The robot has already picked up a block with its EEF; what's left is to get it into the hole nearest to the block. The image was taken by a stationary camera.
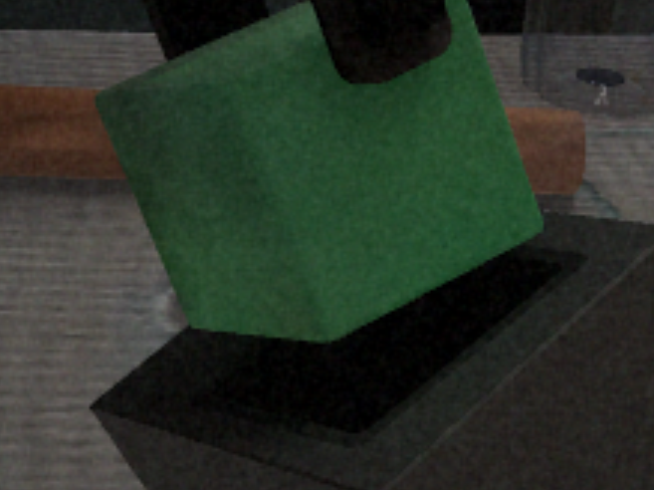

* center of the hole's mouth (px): [382, 331]
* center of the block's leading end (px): [364, 281]
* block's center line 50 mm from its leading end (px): [272, 38]
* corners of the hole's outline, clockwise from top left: [207, 394], [394, 238], [566, 264], [367, 441]
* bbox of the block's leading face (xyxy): [187, 223, 549, 349]
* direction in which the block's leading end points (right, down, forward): [0.30, 0.88, 0.37]
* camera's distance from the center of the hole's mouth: 39.5 cm
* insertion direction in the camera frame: [0.40, 0.76, 0.51]
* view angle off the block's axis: 75 degrees
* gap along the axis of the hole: 6.9 mm
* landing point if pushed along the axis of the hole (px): [381, 309]
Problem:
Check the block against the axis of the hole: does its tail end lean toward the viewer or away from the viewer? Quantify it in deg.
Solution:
away, 8 degrees
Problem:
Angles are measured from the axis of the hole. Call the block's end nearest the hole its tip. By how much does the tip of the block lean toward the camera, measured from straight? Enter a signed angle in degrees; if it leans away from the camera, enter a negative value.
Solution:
8°
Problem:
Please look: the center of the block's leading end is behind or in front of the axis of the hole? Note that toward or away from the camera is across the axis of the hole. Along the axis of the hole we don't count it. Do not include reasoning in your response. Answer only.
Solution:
behind
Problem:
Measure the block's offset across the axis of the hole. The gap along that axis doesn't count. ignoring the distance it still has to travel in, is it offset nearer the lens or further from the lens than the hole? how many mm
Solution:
further from the lens, 9.6 mm
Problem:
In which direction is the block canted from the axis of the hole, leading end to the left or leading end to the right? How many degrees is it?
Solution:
left, 9 degrees
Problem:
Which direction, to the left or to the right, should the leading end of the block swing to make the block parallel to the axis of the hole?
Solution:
right
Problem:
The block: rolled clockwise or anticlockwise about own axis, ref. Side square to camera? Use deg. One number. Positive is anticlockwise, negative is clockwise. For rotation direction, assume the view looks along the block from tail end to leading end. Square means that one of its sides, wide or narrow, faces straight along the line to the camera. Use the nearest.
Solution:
29
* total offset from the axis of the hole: 9.7 mm
